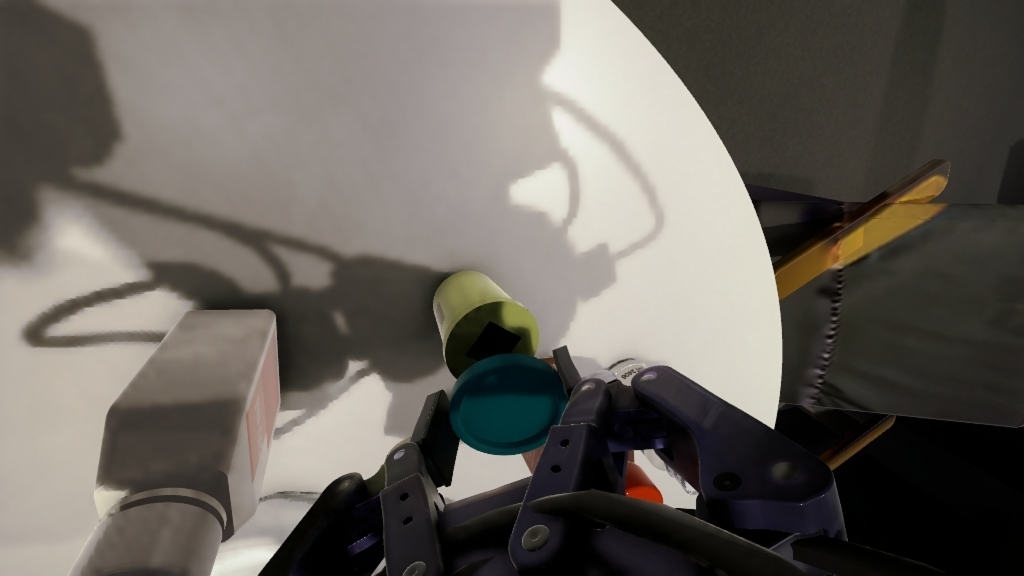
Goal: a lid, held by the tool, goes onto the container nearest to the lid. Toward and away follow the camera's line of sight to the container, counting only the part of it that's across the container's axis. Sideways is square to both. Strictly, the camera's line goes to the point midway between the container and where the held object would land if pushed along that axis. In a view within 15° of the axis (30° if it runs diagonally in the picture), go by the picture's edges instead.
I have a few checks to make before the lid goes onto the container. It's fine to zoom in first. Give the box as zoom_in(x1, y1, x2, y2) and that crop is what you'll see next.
zoom_in(390, 270, 630, 510)
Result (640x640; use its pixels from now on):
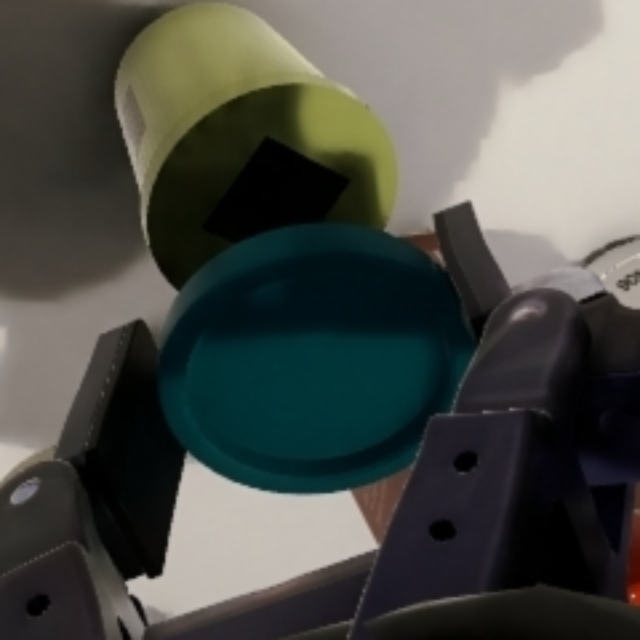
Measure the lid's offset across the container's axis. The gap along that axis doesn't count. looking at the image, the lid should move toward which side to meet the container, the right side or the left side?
the right side
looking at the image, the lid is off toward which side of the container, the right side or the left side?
the left side
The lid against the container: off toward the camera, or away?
away
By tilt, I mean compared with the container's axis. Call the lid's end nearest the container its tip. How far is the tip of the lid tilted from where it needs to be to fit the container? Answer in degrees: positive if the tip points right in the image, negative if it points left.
+15°
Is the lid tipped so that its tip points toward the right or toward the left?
Its tip points toward the right.
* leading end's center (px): [315, 350]
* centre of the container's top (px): [277, 203]
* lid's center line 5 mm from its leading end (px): [318, 372]
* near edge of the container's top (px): [220, 104]
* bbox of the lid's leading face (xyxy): [159, 223, 468, 462]
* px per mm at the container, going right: 5.8
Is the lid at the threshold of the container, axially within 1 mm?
no
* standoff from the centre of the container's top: 20 mm
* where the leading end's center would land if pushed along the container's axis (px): [277, 280]
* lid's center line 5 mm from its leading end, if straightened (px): [326, 370]
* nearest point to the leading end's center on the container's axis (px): [317, 268]
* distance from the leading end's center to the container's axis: 16 mm
